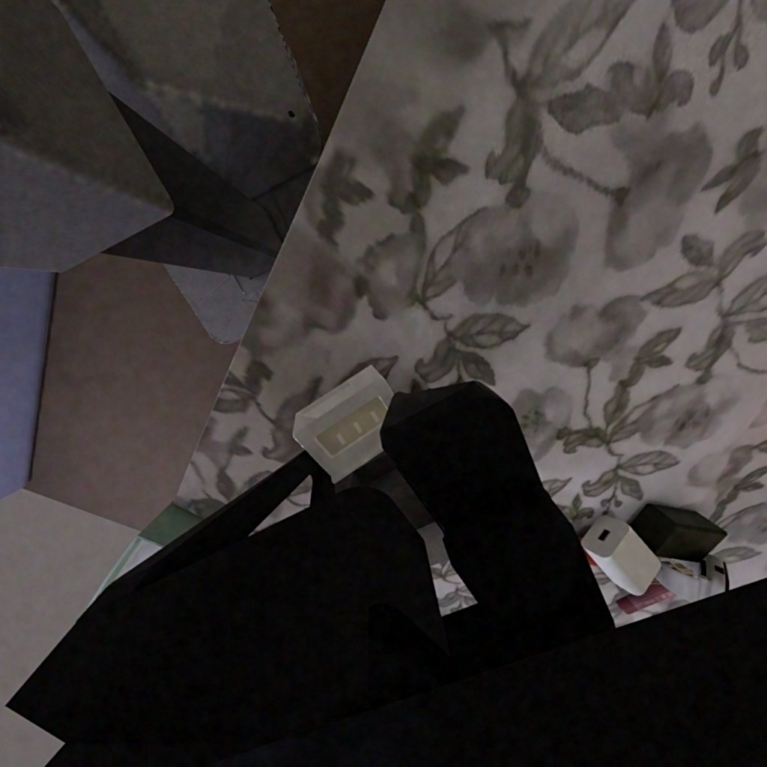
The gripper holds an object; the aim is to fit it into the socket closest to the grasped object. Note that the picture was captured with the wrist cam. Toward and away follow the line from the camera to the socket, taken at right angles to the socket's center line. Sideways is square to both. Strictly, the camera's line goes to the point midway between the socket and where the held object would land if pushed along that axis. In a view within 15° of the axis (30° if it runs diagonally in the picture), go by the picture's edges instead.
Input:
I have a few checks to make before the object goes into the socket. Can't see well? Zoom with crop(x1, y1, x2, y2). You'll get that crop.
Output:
crop(260, 310, 490, 540)
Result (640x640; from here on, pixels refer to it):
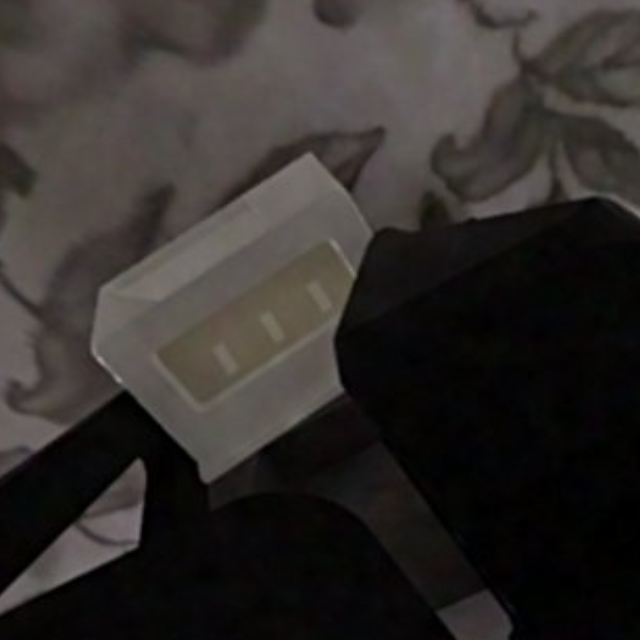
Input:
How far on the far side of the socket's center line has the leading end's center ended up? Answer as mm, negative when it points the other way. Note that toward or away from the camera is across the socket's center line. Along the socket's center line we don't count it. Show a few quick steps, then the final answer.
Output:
Leading end at (306, 370), socket at (360, 442)
Gap along the axis ≈ 16.3 mm
Pushed straight in, it lands at (350, 428)
Its miss has a component of 18.1 px away from the camera
Scale that way ≈ 2.94 px/mm
Offset = 18.1 / 2.94 = 6.2 mm
Answer: 6.2
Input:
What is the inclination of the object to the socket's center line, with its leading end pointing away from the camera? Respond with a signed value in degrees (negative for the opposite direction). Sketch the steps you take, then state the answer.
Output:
If it were straight, the object would be seen about 63° from end-on
It's seen about 55° from end-on
Its back end leans 63 - 55 = 8° toward the camera, so its leading end points away from the camera
Answer: 8
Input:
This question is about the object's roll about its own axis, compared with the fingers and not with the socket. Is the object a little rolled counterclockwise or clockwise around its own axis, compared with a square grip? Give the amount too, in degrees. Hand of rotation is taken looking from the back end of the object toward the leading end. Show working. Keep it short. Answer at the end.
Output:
Across its leading end, its midline runs from (201, 441) to (408, 301)
Square in the fingers, that would run from (201, 423) to (416, 315)
So it's rolled about 12° counterclockwise
Answer: 12° counterclockwise
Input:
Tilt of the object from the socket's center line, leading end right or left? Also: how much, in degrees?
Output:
0°
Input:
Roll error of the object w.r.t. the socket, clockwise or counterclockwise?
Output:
Counterclockwise
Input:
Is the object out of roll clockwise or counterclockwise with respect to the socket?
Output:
Counterclockwise
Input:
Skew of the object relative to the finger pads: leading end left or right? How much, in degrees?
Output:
1° left
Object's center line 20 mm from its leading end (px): (250, 298)
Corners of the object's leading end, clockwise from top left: (197, 403), (388, 275), (433, 332), (206, 486)
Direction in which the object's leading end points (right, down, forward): [0.48, 0.77, 0.42]
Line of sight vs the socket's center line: 55°
